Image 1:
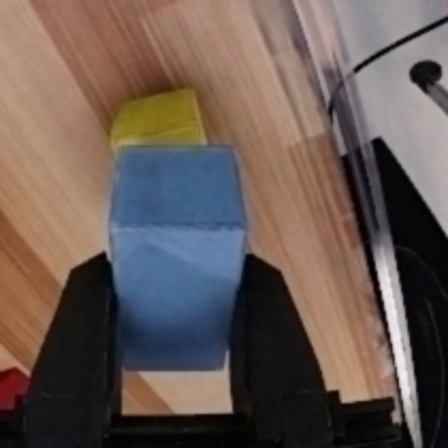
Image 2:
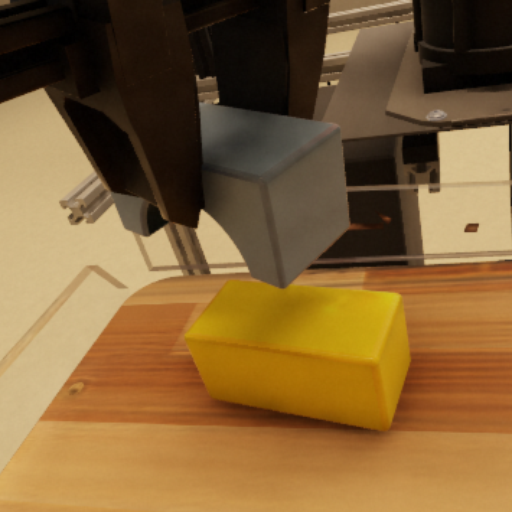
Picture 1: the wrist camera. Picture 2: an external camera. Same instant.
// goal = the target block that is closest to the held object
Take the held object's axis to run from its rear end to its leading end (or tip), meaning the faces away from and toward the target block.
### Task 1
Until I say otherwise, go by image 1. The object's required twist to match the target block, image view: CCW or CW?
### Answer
CCW
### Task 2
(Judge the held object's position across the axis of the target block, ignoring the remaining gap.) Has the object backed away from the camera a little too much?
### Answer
No
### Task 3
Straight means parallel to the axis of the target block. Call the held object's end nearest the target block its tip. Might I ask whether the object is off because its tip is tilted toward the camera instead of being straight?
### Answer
Yes
